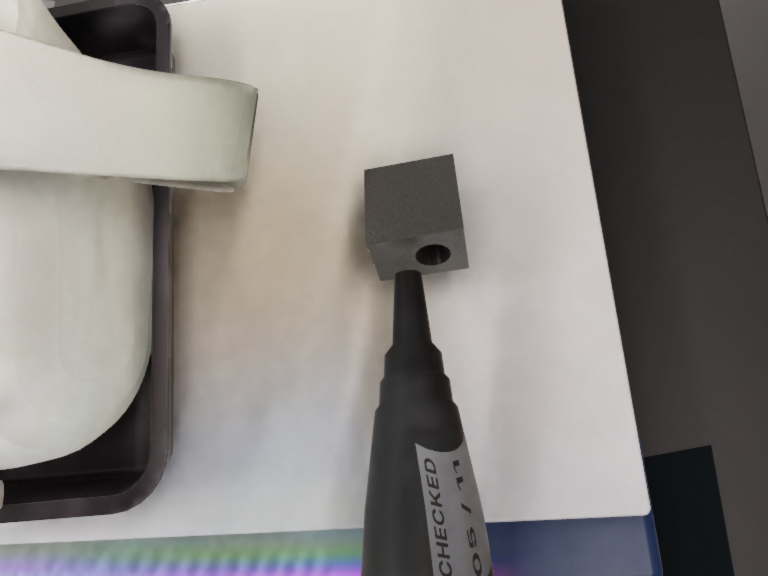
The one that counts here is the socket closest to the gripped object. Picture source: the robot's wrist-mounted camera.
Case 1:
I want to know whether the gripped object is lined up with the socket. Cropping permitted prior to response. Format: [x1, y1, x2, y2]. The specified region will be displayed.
[310, 180, 510, 380]
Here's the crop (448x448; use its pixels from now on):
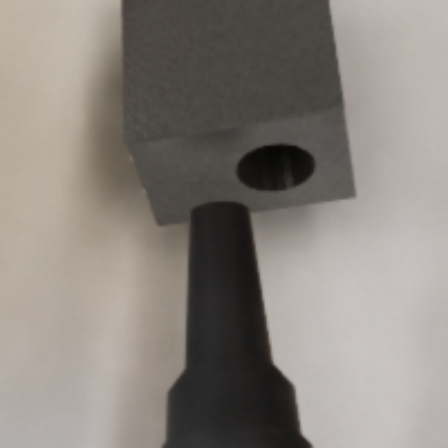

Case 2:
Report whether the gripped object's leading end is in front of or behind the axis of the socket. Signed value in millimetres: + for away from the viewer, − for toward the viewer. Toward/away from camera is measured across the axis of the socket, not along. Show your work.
Leading end at (219, 212), socket at (275, 168)
Gap along the axis ≈ 10.4 mm
Pushed straight in, it lands at (216, 161)
Its miss has a component of 12.0 px toward the viewer
Scale that way ≈ 3.5 px/mm
Offset = 12.0 / 3.5 = 3.4 mm
So: -3.4

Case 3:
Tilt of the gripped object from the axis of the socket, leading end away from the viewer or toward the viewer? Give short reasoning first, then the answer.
Leading end at (219, 212)
30 mm back along its center line: (230, 391)
If it were straight, that would be at (230, 376)
The difference has a component of 20.3 px away from the viewer
At about 2.87 px/mm, that's 20.3 / 2.87 = 7.1 mm
Its rear end leans asin(7.1 / 30) = 14° that way, so its leading end points toward the viewer
So: toward

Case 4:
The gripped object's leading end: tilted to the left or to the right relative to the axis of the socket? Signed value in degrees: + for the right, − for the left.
+1

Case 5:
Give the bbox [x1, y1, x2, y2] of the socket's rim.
[236, 144, 315, 191]

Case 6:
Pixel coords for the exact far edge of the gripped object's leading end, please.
(221, 222)

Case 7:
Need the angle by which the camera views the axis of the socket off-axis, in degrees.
54 degrees

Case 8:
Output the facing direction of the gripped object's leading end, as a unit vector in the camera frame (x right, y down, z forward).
[-0.04, -0.94, 0.33]

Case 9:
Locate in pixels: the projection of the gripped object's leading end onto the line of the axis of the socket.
(280, 218)
